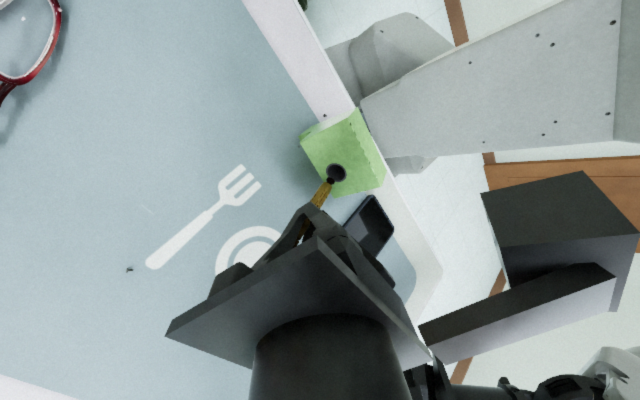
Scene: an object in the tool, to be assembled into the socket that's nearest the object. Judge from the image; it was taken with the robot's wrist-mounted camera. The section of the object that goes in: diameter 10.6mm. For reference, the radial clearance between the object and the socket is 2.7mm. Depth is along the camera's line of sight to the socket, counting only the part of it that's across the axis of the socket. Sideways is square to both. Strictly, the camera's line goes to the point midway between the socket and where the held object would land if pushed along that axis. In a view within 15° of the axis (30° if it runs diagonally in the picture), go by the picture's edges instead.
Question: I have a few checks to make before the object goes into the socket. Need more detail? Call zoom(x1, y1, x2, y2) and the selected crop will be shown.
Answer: zoom(290, 150, 390, 250)
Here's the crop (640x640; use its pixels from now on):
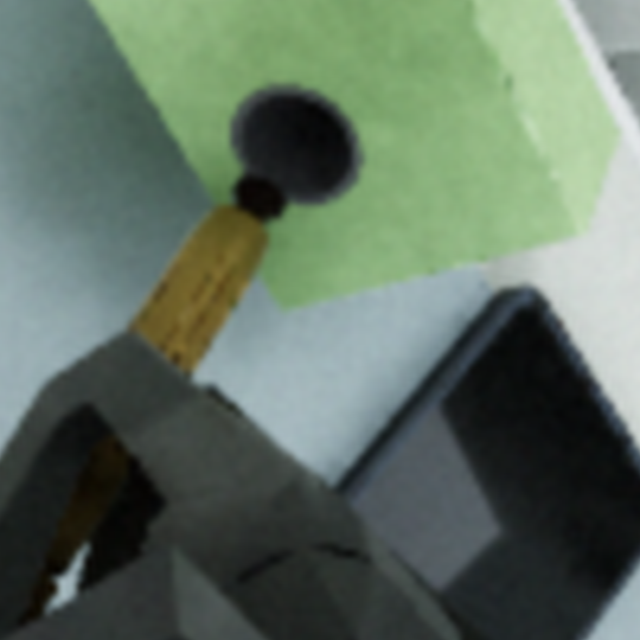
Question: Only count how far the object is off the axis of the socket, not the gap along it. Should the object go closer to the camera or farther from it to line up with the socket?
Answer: Closer
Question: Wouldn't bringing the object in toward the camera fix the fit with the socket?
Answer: Yes
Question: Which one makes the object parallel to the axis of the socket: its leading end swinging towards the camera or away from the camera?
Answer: Away
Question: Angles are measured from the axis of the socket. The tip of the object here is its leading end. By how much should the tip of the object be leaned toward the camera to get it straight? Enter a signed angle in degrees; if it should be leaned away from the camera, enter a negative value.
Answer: -18°
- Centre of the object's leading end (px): [262, 193]
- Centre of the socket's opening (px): [295, 146]
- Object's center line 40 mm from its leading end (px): [116, 416]
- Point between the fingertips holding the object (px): [133, 389]
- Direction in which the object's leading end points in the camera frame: [0.49, -0.75, 0.45]
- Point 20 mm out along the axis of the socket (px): [241, 227]
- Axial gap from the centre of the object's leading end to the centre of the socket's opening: 1.2 mm
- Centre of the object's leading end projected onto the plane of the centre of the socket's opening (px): [265, 188]
